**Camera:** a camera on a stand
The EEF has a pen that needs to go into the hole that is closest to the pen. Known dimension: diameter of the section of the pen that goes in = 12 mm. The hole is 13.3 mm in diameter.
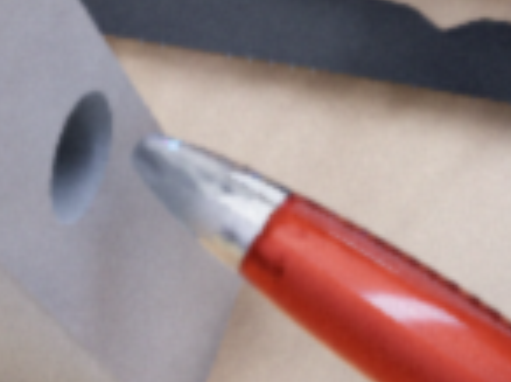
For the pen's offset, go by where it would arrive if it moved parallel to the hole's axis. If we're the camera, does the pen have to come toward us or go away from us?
toward us
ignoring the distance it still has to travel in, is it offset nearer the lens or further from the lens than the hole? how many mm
further from the lens, 5.8 mm
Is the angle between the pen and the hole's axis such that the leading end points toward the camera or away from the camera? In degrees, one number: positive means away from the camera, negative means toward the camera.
-9.7
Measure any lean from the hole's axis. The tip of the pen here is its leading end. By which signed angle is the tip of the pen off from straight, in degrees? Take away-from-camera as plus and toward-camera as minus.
-9.7°
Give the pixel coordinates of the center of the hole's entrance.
(82, 157)
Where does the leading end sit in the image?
(138, 146)
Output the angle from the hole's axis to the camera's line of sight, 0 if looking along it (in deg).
68.1°
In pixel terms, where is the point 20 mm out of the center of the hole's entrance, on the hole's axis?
(279, 206)
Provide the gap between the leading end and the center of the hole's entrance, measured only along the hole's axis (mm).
3.0 mm
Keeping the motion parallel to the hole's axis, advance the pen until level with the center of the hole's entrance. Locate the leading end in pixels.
(110, 139)
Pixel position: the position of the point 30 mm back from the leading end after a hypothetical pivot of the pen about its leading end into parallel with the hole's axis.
(429, 217)
